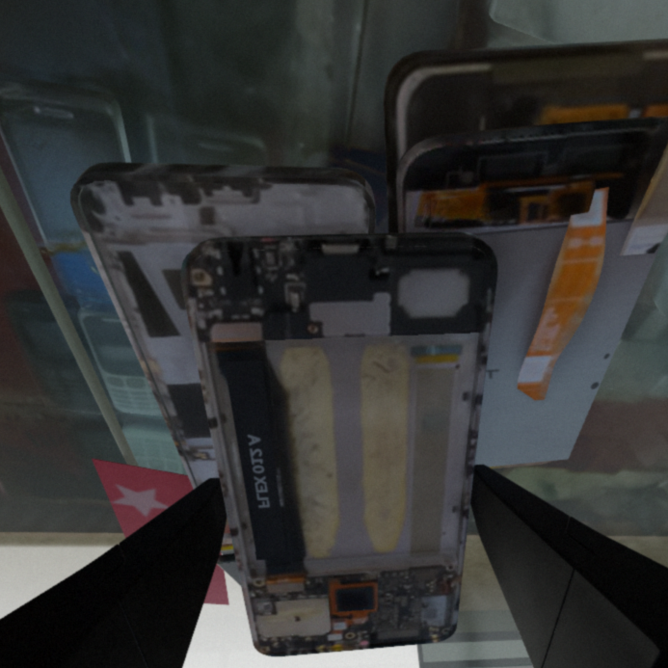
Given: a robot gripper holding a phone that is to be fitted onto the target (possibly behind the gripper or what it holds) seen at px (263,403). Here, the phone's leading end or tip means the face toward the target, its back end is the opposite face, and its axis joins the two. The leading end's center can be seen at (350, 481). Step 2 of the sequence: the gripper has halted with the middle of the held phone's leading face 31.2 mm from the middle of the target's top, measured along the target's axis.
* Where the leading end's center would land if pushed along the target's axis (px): (347, 398)
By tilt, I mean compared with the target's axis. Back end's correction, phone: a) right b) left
a
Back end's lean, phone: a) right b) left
b
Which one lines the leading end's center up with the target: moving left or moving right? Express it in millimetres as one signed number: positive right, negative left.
-27.1
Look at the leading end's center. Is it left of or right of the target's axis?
Right
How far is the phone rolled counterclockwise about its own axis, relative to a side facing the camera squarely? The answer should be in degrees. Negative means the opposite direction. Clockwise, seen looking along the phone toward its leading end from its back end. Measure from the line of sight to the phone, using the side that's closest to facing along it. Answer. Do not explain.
0
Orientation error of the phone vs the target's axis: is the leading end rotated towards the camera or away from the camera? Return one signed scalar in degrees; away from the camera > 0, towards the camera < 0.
19
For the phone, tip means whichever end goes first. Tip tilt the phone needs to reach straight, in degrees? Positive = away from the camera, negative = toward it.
-19°
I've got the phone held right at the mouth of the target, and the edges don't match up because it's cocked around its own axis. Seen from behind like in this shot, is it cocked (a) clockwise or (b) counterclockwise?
b
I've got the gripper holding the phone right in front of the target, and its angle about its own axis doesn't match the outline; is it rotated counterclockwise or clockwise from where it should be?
It's rotated 2° counterclockwise from where it should be.
